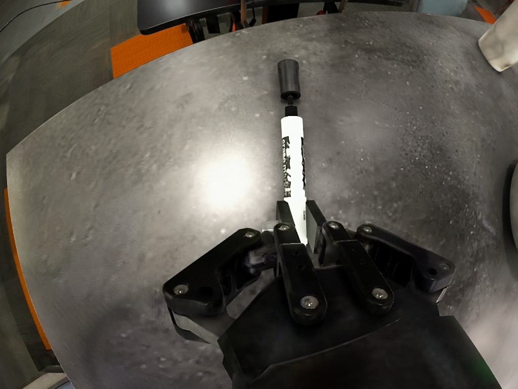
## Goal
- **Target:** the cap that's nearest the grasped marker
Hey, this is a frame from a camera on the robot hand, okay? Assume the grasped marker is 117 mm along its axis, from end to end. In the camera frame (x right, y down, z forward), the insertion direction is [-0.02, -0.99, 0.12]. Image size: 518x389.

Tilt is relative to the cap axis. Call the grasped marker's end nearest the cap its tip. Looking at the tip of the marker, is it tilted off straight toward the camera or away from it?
Toward
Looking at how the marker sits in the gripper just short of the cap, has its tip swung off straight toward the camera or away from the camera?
Its tip has swung 2.3° toward the camera.
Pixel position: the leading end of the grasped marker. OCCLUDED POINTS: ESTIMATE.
(290, 95)
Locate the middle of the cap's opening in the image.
(290, 95)
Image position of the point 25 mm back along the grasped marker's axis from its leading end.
(292, 125)
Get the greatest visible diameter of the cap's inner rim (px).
13
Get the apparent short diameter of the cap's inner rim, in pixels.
6
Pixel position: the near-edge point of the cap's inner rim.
(290, 92)
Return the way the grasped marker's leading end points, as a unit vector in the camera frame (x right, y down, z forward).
[-0.02, -1.00, 0.08]
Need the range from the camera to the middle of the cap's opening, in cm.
19.7 cm
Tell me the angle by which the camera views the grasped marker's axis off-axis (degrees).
62.4
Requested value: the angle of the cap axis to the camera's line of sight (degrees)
60.3
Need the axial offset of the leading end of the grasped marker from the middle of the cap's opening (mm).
2.5
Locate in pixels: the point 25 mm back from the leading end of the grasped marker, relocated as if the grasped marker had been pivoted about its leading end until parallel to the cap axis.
(292, 124)
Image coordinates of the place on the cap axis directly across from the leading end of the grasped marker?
(290, 98)
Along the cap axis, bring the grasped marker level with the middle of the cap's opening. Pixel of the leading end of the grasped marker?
(289, 92)
